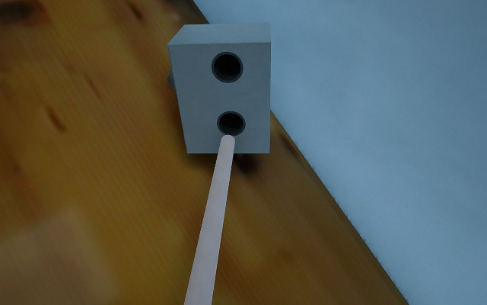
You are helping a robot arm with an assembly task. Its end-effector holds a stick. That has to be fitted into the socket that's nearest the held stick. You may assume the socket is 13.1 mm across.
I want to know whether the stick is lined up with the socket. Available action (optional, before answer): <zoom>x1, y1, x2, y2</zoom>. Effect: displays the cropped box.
<zoom>170, 80, 270, 180</zoom>
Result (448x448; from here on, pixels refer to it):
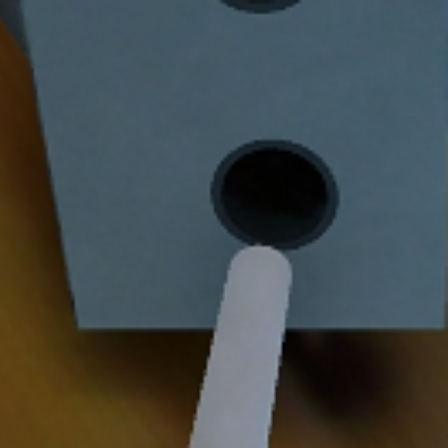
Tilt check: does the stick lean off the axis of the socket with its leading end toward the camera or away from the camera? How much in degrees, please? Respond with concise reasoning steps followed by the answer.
If it were straight, the stick would be seen about 34° from end-on
It's seen about 30° from end-on
Its rear end leans 34 - 30 = 4° toward the camera, so its leading end points away from the camera
Answer: Away, 4°
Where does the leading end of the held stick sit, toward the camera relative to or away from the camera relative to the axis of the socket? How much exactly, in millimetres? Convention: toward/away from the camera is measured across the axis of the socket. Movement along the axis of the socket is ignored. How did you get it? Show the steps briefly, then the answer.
Leading end at (260, 271), socket at (274, 196)
Gap along the axis ≈ 13.4 mm
Pushed straight in, it lands at (270, 211)
Its miss has a component of 15.1 px away from the camera
Scale that way ≈ 7.05 px/mm
Offset = 15.1 / 7.05 = 2.1 mm
Answer: Away, 2.1 mm
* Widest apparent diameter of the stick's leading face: 62 px
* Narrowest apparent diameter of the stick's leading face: 54 px
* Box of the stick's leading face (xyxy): [230, 243, 291, 298]
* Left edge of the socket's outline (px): (221, 187)
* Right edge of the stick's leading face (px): (291, 276)
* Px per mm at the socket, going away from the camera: 7.1
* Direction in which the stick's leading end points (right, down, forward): [0.05, -0.53, 0.85]
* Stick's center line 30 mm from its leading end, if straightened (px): (232, 440)
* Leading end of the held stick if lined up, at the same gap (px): (264, 255)
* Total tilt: 4°
